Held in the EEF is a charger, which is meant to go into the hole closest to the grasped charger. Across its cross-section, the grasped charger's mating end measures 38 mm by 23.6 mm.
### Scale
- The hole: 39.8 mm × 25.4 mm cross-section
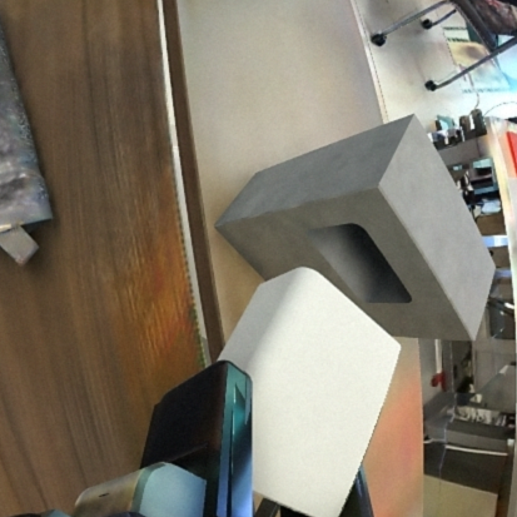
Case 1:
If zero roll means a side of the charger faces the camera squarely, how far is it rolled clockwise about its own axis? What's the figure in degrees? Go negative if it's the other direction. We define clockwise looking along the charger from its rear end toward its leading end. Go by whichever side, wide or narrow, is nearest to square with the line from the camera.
32.3
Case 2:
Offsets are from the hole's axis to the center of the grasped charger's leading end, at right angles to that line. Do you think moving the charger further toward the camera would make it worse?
Yes
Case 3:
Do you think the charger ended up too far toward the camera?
Yes
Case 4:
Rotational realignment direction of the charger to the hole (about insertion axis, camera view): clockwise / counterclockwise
clockwise
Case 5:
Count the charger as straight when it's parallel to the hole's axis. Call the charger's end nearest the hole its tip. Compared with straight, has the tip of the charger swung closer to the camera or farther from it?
farther
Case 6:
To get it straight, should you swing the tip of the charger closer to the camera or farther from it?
closer
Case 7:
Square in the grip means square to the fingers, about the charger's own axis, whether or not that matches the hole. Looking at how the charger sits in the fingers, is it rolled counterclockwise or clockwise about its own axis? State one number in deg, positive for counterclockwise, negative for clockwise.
10.5
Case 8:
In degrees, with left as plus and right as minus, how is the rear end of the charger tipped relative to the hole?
-5.8°
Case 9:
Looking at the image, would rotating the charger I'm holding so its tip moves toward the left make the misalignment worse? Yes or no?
Yes
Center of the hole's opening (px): (360, 267)
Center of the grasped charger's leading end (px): (331, 317)
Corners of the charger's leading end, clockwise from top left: (254, 284), (307, 261), (409, 348), (349, 357)
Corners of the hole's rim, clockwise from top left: (302, 230), (359, 221), (416, 303), (361, 302)
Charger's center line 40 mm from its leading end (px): (266, 460)
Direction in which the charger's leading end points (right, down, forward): [0.44, -0.72, 0.54]
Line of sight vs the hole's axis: 58.4°
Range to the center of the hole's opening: 14.0 cm
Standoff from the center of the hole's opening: 30 mm
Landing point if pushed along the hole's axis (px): (376, 233)
